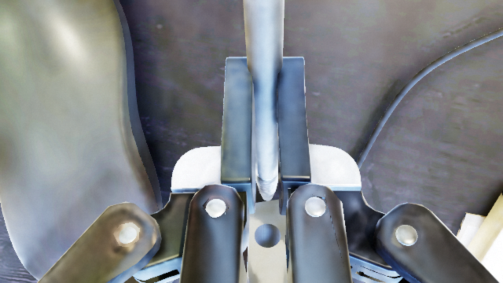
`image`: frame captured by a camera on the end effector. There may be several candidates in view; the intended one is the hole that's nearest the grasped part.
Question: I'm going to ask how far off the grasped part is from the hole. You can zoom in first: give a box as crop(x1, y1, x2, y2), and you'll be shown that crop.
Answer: crop(200, 130, 340, 270)
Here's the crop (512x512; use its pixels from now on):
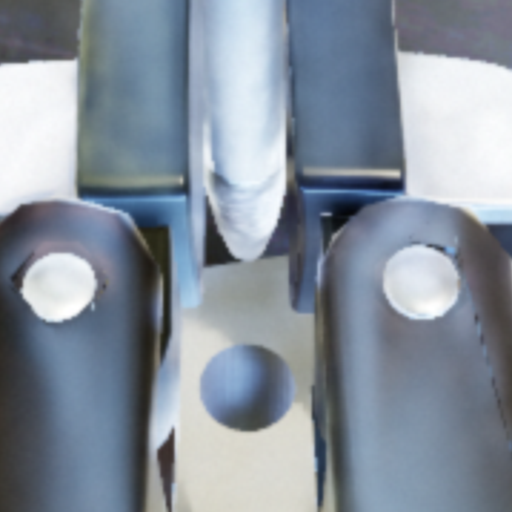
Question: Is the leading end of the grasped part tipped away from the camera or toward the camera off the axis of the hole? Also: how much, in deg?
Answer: away, 5°
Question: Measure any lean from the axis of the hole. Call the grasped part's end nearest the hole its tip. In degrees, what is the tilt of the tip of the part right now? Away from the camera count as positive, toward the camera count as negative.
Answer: +5°
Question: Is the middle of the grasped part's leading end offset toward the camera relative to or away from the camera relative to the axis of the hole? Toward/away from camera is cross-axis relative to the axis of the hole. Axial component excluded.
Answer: away
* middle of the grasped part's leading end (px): (246, 243)
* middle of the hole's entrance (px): (247, 387)
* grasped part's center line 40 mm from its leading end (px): (242, 36)
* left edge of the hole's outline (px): (198, 386)
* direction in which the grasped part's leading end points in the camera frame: [0.04, 0.55, 0.83]
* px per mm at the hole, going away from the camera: 7.9
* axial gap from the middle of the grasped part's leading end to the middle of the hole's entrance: 24 mm
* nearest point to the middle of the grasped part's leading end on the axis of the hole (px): (247, 282)
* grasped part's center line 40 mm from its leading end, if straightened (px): (247, 7)
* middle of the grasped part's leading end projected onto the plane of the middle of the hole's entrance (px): (246, 350)
